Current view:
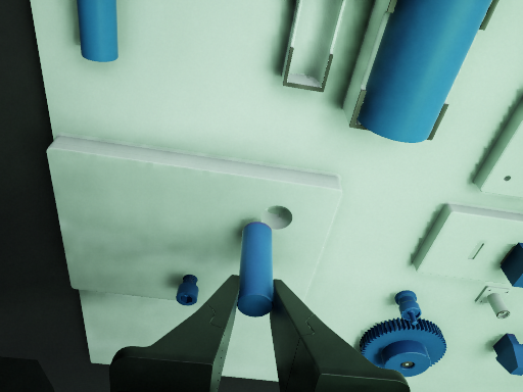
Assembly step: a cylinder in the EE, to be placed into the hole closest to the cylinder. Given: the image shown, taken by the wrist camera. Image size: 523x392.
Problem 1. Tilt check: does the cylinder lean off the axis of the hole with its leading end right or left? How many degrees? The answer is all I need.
0 deg
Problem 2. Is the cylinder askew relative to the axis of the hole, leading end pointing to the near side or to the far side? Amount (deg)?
Far side, 1 deg
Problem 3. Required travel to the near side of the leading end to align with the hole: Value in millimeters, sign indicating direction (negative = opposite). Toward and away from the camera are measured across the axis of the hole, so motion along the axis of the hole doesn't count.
4.1
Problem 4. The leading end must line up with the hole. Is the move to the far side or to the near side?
Near side
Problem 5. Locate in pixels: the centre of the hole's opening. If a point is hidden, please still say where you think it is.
(276, 218)
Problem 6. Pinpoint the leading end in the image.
(257, 232)
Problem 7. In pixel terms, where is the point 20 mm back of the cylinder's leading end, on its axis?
(256, 258)
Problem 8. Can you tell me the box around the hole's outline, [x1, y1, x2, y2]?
[261, 205, 292, 229]
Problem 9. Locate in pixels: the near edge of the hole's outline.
(277, 205)
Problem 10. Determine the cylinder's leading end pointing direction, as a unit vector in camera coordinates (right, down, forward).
[0.01, -0.58, 0.82]
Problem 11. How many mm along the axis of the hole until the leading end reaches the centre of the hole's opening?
7.4 mm
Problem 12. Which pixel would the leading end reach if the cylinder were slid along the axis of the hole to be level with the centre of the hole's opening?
(257, 223)
